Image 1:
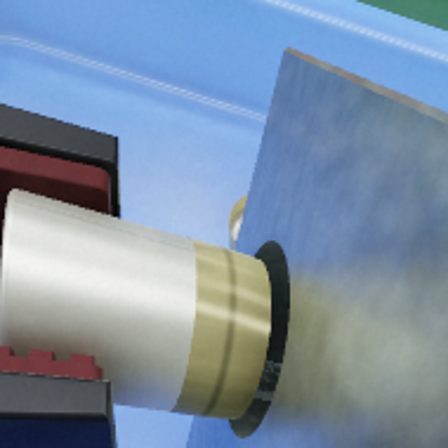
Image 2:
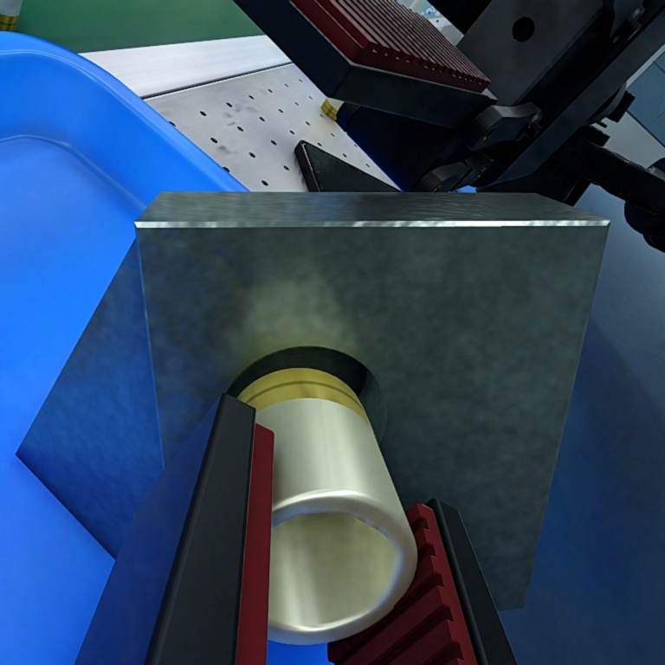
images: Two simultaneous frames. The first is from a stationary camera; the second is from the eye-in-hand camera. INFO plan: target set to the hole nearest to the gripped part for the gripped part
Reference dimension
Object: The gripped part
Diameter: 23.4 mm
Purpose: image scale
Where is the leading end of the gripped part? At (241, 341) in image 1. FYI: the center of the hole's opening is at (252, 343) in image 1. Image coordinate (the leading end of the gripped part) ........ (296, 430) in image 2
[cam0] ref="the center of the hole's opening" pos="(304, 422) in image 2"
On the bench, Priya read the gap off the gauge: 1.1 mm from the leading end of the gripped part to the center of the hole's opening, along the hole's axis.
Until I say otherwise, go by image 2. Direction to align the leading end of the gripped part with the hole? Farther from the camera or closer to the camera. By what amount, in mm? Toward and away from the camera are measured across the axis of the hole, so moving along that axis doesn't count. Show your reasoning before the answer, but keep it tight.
Image 2: leading end at (296, 430), hole at (304, 422)
Image 1: leading end at (241, 341), hole at (252, 343)
Let g be the gap along the axis, d the offset away from image 2's camera, and s the offset to the right in image 2
s ≈ -1.6 mm
In image 2 it looks 1.0 mm out along the axis: 0.54 g + 0.84 d + 0.01 s = 1.0
In image 1 it looks 1.5 mm out along the axis: 0.96 g + 0.09 d - 0.28 s = 1.5
Solving: g = 1.0 mm, d = 0.5 mm
Answer: Closer, 0.5 mm
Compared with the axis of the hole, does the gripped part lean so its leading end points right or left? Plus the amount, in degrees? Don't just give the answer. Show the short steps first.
Leading end at (296, 430)
30 mm back along its center line: (320, 575)
If it were straight, that would be at (315, 576)
The difference has a component of 4.9 px right
At about 8.77 px/mm, that's 4.9 / 8.77 = 0.6 mm
Its tail end leans asin(0.6 / 30) = 1° that way, so its leading end points left
Answer: Left, 1 degree
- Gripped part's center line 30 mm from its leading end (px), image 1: (9, 293)
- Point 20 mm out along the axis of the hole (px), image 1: (106, 312)
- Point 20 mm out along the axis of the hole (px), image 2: (317, 504)
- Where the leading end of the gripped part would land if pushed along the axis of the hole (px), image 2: (295, 426)
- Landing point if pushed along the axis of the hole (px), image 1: (249, 343)
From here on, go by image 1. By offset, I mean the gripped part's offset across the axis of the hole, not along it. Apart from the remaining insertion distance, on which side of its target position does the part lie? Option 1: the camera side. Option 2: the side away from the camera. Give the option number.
2
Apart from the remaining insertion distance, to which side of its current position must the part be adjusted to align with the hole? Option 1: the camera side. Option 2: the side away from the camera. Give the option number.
1
